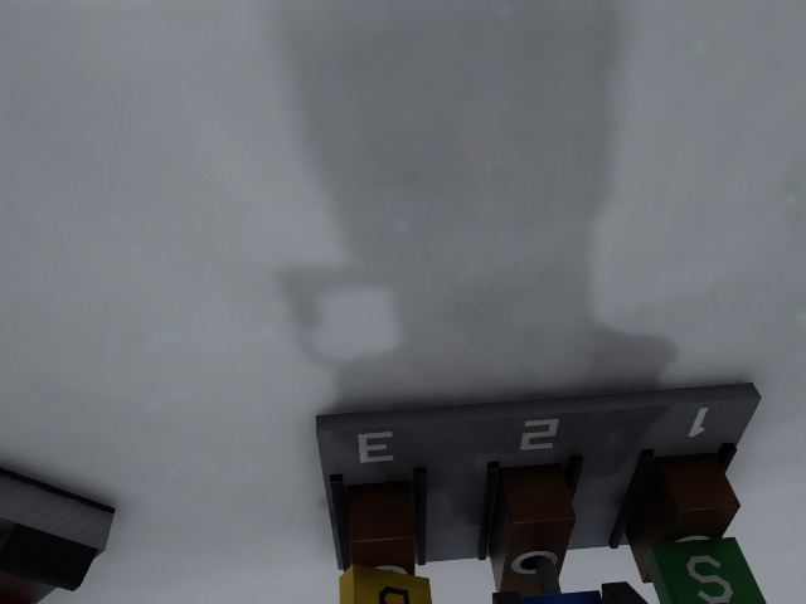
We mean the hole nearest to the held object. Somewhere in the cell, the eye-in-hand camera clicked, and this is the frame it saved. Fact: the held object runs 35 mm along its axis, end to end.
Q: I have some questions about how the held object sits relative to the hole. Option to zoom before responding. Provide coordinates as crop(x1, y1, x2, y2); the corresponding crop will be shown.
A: crop(470, 474, 600, 604)
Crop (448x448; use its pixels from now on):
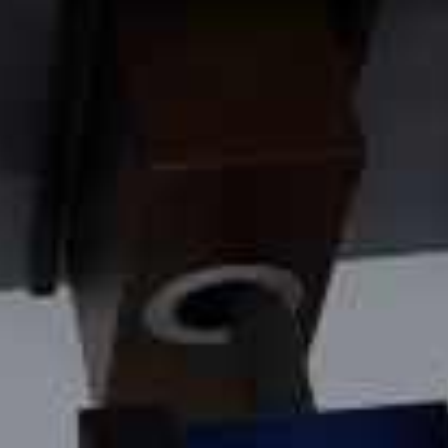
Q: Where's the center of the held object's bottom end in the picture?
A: x=255, y=296
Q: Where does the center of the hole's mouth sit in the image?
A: x=223, y=305
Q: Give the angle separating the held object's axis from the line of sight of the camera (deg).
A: 71.9
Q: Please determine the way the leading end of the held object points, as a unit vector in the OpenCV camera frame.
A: [-0.08, -0.76, 0.64]
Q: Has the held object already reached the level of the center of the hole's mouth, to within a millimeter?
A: yes
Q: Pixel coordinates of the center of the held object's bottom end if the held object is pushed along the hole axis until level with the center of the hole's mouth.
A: x=253, y=289
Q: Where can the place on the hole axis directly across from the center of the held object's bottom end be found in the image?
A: x=225, y=312
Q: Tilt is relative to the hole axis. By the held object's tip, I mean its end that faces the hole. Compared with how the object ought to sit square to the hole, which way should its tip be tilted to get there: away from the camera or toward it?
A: Away from the camera
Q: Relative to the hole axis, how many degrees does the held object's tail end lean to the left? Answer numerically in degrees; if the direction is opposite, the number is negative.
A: 2.0
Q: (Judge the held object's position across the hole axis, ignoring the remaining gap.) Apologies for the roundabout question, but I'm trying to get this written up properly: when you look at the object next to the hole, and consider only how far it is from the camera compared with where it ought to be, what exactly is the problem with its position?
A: It's too close to the camera
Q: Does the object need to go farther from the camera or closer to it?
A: Farther from the camera, by 1.8 mm.
